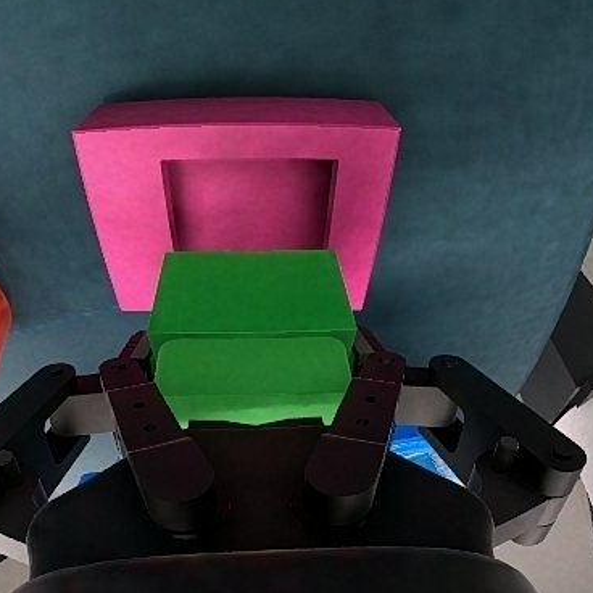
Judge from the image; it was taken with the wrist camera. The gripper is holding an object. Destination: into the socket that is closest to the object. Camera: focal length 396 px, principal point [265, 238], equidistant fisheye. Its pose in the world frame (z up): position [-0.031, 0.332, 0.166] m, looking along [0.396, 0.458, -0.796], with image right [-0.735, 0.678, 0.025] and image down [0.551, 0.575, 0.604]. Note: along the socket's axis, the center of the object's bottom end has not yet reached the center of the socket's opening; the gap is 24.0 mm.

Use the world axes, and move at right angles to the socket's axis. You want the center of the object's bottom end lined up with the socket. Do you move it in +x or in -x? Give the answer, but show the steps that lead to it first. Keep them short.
Move right ≈ -0.6 mm, along [-0.71, 0.70, 0.00]
Move away from the camera ≈ -21.7 mm, along [0.70, 0.71, 0.00]
x: -0.6 × -0.71 + -21.7 × 0.7 = -14.8 mm
Final answer: -x
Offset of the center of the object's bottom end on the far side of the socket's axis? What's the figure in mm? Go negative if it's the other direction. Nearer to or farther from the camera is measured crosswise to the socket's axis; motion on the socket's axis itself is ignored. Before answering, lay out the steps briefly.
Leading end at [250, 309], socket at [250, 231]
Gap along the axis ≈ 24.0 mm
Pushed straight in, it lands at [251, 270]
Its miss has a component of 38.8 px away from the camera
Scale that way ≈ 1.78 px/mm
Offset = 38.8 / 1.78 = 21.8 mm
Final answer: +21.8
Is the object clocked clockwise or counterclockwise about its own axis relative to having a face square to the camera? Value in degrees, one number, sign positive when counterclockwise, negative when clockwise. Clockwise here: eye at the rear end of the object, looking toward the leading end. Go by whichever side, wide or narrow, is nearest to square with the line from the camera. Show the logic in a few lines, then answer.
Across its leading end, its midline runs from [175, 309] to [326, 307]
Square to the camera, that would run from [175, 310] to [326, 307]
So it's rolled about 0°
Final answer: 0
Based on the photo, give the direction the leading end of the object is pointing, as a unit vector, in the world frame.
[0.01, -0.02, -1.00]
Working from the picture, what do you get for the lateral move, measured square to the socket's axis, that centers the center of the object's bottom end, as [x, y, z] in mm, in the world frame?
[-14.8, -16.0, 0.0]
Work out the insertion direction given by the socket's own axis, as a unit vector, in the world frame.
[0.00, 0.00, -1.00]
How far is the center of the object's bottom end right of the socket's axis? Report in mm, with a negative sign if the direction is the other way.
+0.6
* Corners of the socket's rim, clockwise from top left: [159, 160], [339, 159], [322, 288], [180, 289]
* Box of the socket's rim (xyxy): [159, 159, 339, 289]
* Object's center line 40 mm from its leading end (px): [253, 395]
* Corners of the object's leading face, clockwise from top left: [164, 251], [336, 249], [317, 351], [185, 354]
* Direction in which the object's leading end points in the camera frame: [-0.04, -0.61, 0.79]
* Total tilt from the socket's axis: 1 degree
